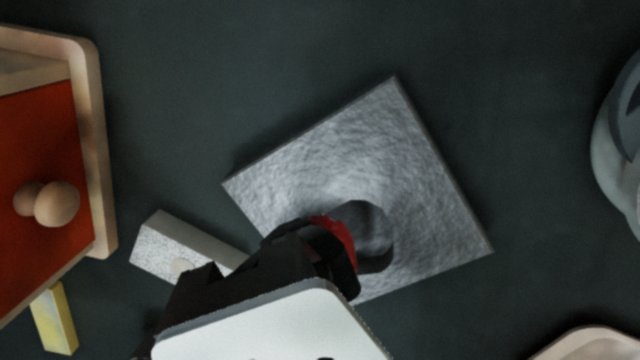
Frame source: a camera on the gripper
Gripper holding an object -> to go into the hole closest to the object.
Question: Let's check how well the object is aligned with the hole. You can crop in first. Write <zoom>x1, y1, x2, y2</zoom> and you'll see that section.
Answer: <zoom>210, 110, 460, 360</zoom>
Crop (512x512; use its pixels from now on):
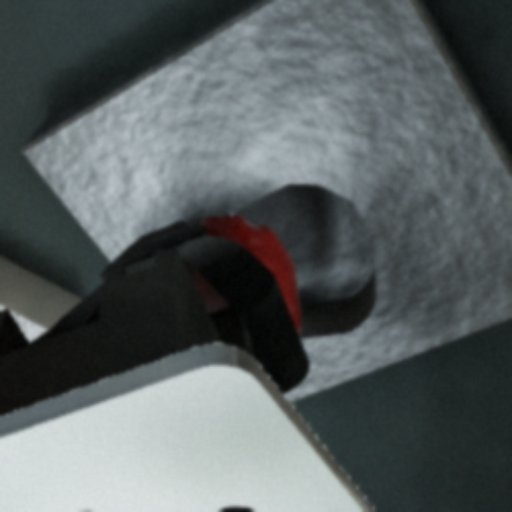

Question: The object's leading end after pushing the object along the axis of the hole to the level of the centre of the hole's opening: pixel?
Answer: (216, 275)

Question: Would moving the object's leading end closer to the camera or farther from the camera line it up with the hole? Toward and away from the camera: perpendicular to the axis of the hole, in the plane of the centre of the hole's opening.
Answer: Closer

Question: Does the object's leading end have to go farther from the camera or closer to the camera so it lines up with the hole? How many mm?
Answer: Closer, 8.1 mm

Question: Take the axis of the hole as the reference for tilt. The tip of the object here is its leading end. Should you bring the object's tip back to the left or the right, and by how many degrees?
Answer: The right, 7°

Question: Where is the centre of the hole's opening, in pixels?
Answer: (285, 267)

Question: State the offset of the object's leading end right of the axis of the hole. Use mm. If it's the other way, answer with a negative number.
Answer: -19.1

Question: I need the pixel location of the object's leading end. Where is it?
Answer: (210, 296)

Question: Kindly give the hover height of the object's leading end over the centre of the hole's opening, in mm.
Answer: 9.8 mm
